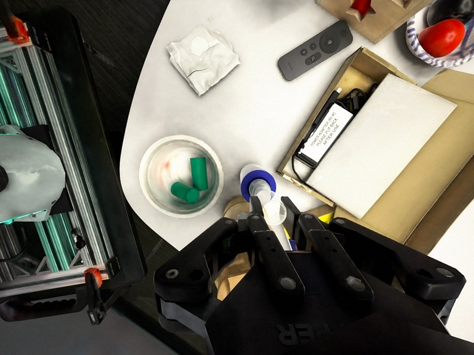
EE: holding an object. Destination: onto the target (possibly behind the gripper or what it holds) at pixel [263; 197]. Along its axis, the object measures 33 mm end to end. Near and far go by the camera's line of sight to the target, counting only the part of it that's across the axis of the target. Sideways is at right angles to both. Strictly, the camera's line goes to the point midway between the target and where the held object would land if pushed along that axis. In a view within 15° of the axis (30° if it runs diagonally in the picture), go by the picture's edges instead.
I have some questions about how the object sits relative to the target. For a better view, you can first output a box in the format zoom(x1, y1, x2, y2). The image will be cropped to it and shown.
zoom(210, 160, 310, 260)
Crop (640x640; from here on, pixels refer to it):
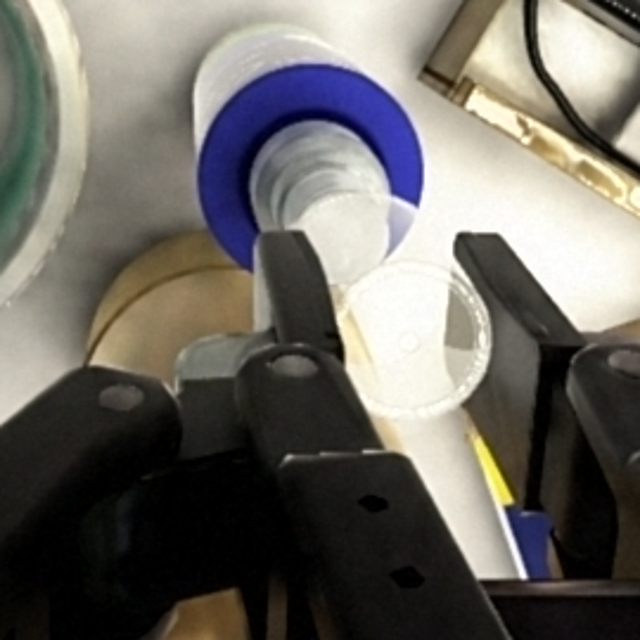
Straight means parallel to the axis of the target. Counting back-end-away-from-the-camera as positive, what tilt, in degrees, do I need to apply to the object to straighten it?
2 degrees
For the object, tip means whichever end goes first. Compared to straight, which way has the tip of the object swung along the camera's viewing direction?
Away from the camera
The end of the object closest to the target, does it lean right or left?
It leans left.
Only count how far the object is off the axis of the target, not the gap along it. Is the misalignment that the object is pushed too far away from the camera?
No
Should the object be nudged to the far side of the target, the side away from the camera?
Yes
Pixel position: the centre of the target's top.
(341, 238)
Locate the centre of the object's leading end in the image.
(361, 279)
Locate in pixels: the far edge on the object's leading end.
(400, 358)
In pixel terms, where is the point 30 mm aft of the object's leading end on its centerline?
(404, 335)
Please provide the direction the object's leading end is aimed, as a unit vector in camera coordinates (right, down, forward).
[-0.02, -0.10, 0.99]
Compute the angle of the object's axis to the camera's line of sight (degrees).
17 deg
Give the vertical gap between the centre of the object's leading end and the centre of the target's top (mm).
31.6 mm
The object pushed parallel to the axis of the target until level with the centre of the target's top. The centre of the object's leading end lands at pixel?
(336, 228)
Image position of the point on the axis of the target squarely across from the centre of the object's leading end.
(367, 291)
